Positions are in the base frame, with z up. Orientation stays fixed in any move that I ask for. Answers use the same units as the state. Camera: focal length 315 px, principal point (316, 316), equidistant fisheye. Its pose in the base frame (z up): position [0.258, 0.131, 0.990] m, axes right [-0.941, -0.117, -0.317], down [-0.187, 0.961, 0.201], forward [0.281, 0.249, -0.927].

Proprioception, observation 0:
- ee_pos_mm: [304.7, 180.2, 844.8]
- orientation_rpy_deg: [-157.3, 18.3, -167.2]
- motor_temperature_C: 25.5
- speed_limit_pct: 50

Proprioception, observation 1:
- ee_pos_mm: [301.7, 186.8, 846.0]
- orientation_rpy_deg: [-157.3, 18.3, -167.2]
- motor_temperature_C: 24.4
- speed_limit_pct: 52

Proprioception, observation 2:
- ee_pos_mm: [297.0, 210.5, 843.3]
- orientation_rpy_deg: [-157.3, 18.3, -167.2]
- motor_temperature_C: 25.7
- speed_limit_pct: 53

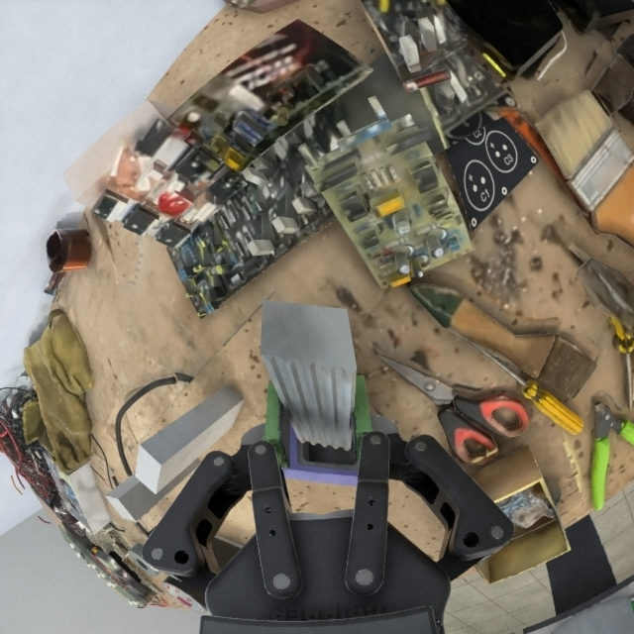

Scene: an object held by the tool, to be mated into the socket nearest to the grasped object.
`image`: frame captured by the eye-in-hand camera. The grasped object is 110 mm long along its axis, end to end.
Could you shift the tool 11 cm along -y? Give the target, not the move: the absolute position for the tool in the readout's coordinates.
[297.0, 100.5, 843.3]
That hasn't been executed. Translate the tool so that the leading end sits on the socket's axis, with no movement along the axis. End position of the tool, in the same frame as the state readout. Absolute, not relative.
[292.6, 214.3, 851.2]
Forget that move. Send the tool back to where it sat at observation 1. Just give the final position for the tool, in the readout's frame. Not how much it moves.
[301.7, 186.8, 846.0]
